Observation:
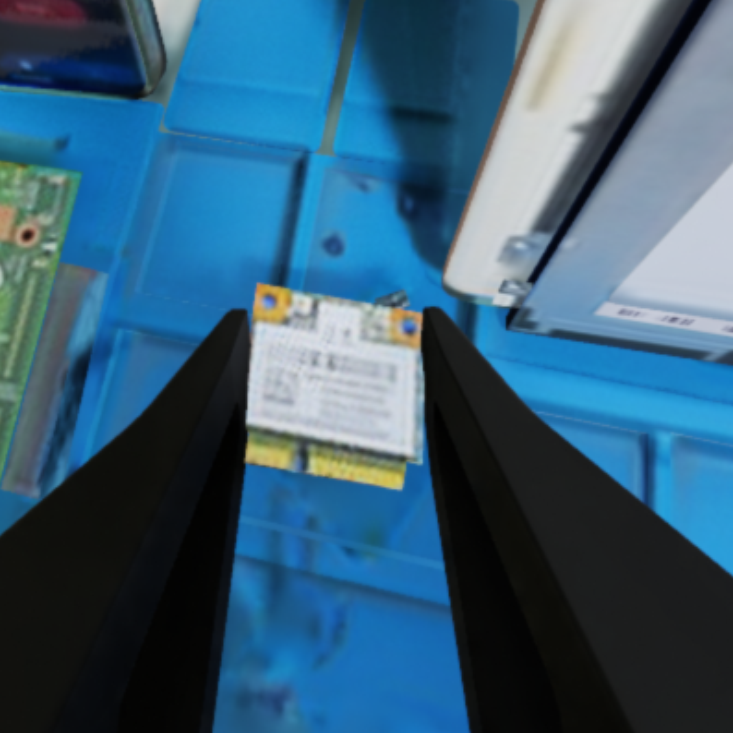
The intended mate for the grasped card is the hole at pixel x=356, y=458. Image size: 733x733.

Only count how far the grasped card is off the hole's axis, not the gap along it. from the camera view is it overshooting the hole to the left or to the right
to the left
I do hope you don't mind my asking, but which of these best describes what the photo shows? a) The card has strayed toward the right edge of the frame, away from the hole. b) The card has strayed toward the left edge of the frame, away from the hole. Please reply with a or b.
b
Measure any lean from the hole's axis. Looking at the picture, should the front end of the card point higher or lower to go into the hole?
higher
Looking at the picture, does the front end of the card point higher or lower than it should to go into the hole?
lower
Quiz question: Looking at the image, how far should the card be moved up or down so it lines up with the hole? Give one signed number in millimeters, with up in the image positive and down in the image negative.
-15 mm
